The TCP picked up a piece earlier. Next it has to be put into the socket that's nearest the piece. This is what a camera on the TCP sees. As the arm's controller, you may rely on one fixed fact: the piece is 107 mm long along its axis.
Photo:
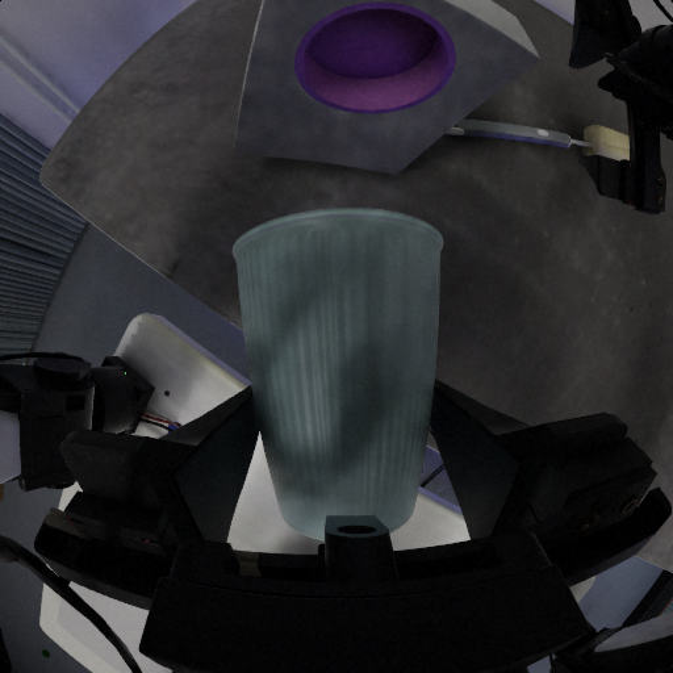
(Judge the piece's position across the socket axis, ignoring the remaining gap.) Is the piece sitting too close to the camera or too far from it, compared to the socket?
Too close
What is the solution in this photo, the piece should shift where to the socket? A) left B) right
B
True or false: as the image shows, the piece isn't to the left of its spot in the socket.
False
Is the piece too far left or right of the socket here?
left
